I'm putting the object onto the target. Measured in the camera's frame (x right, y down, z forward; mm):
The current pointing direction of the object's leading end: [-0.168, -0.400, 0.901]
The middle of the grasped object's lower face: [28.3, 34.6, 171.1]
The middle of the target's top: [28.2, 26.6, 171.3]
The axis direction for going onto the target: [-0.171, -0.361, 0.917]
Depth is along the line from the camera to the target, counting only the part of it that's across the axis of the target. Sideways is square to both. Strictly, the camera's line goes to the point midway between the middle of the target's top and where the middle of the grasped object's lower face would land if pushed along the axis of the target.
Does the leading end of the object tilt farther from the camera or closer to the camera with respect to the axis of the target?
closer
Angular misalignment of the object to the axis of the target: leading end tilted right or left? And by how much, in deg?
right, 1.4 degrees
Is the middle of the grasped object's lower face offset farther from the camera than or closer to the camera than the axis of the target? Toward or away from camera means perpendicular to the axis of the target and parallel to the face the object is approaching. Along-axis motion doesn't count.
farther
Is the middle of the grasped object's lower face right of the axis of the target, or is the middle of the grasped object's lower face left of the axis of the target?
left
